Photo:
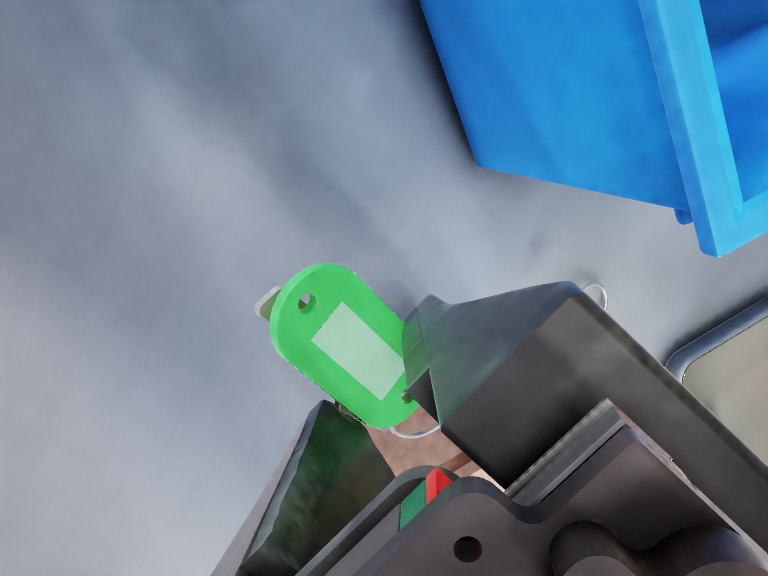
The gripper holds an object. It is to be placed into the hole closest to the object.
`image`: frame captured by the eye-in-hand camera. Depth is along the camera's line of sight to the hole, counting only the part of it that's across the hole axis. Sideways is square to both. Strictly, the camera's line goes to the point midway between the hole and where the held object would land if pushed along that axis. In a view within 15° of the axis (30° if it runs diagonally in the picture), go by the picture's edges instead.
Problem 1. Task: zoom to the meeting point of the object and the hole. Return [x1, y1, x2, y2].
[290, 230, 610, 550]
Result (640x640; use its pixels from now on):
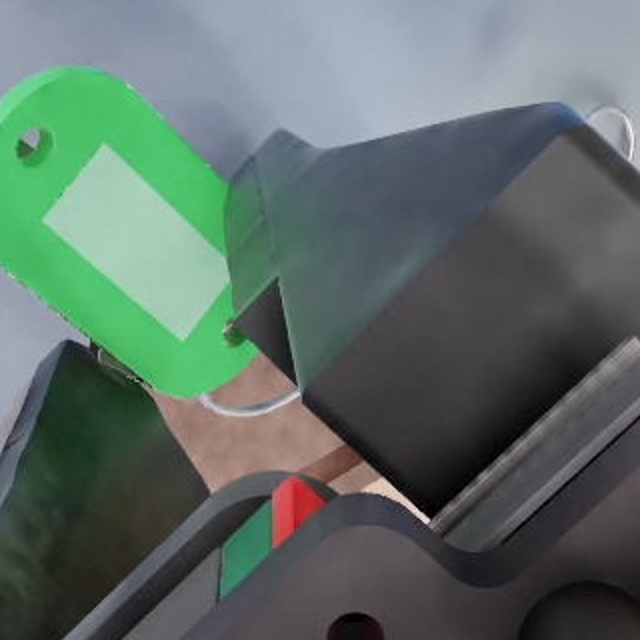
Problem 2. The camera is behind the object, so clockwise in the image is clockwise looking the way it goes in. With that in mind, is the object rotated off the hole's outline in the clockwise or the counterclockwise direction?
It's rotated off in the counterclockwise direction.
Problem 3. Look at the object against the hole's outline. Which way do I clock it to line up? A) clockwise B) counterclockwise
A
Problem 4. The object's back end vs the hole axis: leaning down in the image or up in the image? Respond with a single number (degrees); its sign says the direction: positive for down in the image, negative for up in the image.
1
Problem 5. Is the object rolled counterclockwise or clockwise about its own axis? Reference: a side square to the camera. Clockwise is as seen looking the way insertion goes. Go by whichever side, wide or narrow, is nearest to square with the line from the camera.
clockwise
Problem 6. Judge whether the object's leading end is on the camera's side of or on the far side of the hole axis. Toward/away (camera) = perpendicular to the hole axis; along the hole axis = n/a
camera's side
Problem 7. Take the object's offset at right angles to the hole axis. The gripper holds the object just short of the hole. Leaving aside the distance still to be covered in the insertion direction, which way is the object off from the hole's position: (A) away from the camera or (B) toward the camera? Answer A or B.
B
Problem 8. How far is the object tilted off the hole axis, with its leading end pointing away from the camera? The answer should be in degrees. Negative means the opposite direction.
-1
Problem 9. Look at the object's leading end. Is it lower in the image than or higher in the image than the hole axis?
higher
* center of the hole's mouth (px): x=295, y=487
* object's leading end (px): x=303, y=390
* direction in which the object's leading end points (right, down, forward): [0.54, 0.54, 0.65]
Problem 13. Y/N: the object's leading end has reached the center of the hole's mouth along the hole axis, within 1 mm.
no
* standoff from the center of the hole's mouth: 14.3 mm
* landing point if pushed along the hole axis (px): x=356, y=438
